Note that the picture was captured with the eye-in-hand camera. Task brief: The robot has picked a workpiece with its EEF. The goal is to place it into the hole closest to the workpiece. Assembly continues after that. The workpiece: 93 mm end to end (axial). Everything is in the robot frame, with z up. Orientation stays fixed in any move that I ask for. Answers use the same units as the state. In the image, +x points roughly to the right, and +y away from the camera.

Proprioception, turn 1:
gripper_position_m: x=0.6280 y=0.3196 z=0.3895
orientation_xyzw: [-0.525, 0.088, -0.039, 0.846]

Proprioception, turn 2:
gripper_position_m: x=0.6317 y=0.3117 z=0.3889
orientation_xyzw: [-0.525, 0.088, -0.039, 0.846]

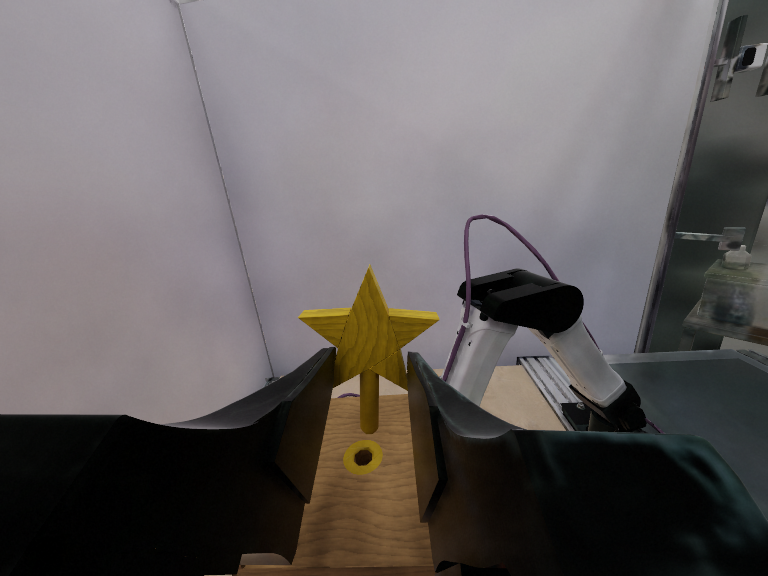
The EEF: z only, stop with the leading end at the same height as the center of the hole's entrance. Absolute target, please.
x=0.6317 y=0.3117 z=0.3629

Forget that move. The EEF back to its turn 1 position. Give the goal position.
x=0.6280 y=0.3196 z=0.3895

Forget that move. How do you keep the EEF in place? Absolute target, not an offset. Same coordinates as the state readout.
x=0.6317 y=0.3117 z=0.3889
